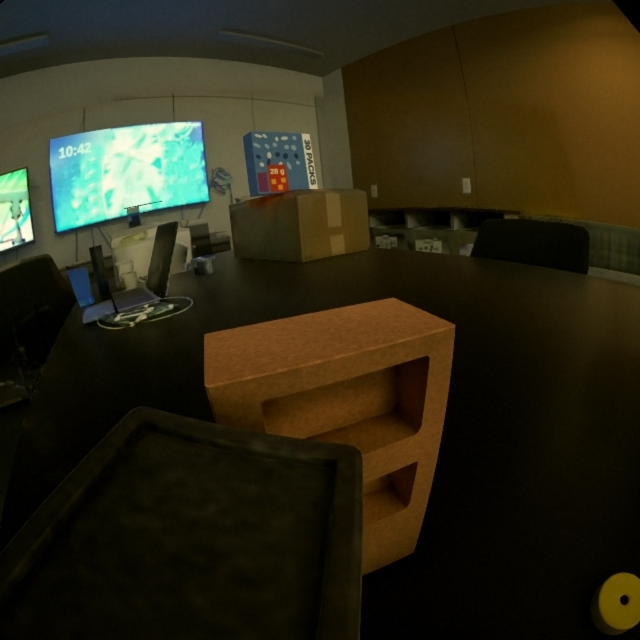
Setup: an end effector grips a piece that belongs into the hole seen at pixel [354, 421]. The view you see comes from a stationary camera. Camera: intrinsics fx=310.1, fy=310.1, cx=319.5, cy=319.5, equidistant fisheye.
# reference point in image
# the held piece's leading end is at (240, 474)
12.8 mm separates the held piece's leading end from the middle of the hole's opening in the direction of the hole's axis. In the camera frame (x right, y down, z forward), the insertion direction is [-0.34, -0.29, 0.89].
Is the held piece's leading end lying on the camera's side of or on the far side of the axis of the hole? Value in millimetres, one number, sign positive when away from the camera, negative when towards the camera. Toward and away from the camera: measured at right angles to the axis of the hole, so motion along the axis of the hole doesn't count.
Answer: -12

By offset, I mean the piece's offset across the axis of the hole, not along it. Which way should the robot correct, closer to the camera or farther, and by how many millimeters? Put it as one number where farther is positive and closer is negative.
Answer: +12 mm

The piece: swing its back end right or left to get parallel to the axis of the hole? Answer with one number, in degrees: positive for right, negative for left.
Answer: 24

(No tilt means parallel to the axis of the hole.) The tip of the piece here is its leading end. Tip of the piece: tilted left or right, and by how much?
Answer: Right by 24°

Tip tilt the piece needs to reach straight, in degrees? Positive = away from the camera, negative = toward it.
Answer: -10°

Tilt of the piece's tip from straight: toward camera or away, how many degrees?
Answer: Away, 10°

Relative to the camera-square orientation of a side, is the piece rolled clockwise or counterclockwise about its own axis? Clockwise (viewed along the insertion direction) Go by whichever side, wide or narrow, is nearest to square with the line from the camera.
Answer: Counterclockwise

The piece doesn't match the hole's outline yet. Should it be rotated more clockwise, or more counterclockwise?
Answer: It should be rotated more counterclockwise.

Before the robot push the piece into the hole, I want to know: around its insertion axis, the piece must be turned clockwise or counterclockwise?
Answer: Counterclockwise

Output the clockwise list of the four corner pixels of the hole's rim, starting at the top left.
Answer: (257, 401), (429, 354), (422, 431), (276, 481)

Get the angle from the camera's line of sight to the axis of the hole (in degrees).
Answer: 45°

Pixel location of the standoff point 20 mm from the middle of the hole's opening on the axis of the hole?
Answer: (390, 466)

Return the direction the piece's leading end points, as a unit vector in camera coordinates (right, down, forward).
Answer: [0.10, -0.29, 0.95]
